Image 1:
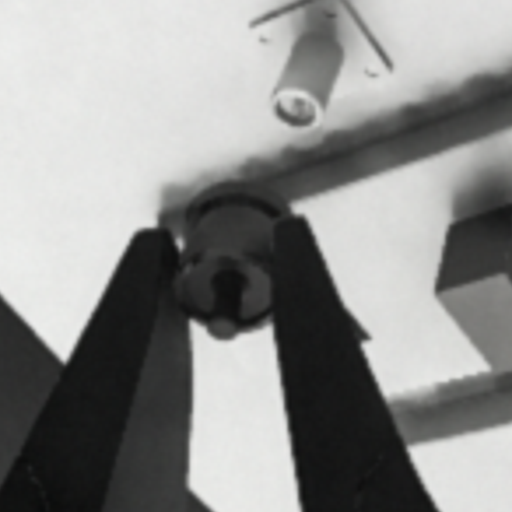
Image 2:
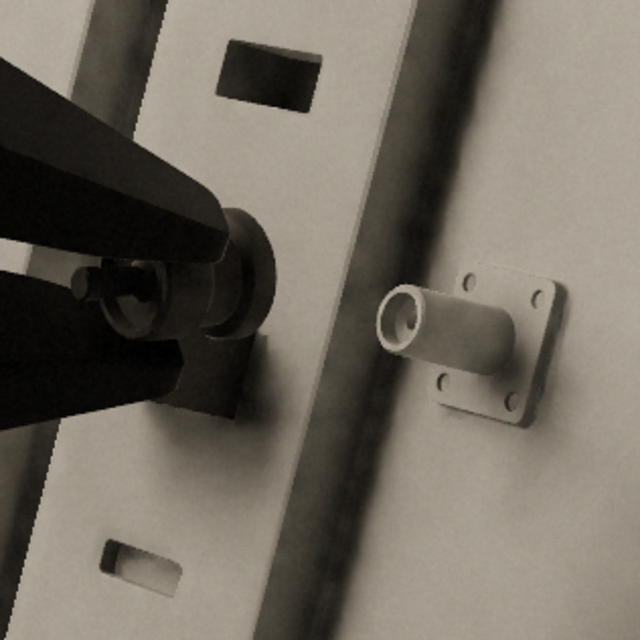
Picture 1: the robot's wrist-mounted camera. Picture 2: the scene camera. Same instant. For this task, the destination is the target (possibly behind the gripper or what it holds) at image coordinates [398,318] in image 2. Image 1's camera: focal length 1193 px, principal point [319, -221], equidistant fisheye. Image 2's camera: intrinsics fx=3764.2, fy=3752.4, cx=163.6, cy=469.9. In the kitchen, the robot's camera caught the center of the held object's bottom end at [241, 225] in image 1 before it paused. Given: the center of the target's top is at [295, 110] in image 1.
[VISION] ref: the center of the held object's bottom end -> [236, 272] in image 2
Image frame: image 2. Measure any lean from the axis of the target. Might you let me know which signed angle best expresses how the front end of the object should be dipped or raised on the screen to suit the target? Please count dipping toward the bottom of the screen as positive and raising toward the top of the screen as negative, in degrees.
+14°
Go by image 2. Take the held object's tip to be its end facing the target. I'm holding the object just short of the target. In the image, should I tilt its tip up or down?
Down
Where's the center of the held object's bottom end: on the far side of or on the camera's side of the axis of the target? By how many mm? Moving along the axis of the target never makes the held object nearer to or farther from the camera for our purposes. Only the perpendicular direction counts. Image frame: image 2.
Camera's side, 0.6 mm
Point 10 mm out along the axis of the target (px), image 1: [277, 153]
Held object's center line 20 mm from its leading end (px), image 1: [224, 319]
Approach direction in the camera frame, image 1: [0.23, -0.37, 0.90]
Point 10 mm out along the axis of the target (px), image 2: [335, 302]
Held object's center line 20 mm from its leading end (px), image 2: [95, 283]
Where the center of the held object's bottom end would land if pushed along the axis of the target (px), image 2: [403, 315]
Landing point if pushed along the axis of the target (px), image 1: [290, 109]
